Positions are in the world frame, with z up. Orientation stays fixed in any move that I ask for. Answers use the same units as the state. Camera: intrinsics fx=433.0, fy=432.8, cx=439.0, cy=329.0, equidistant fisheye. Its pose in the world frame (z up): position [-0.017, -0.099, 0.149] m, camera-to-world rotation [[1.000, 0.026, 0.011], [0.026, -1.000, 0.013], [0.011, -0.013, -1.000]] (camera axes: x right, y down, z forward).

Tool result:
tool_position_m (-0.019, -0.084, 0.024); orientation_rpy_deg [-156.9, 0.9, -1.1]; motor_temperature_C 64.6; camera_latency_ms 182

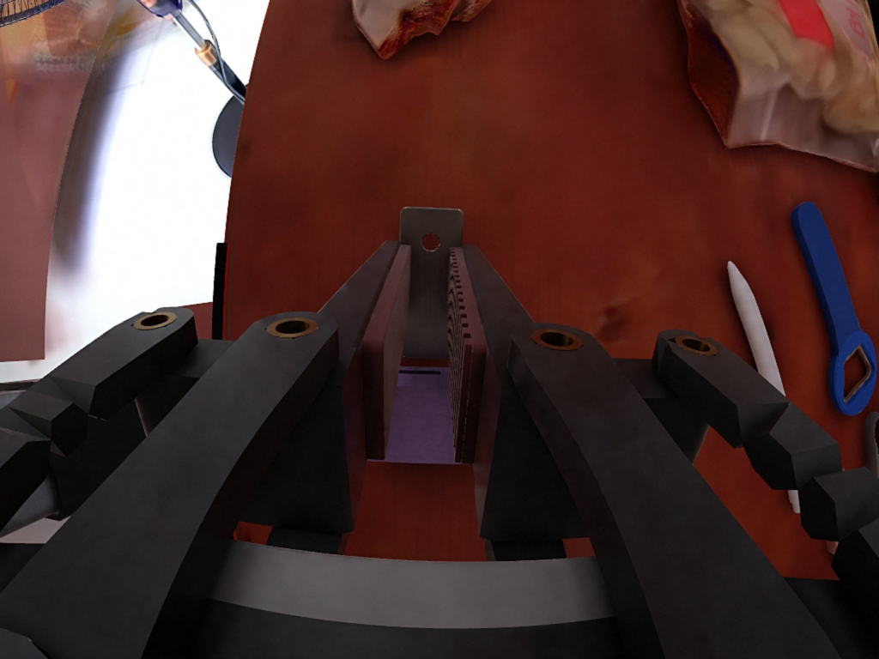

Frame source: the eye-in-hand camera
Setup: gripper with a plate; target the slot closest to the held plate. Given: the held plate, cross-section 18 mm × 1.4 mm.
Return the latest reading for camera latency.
182 ms

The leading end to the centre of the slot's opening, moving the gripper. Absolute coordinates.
(-0.024, -0.089, 0.025)
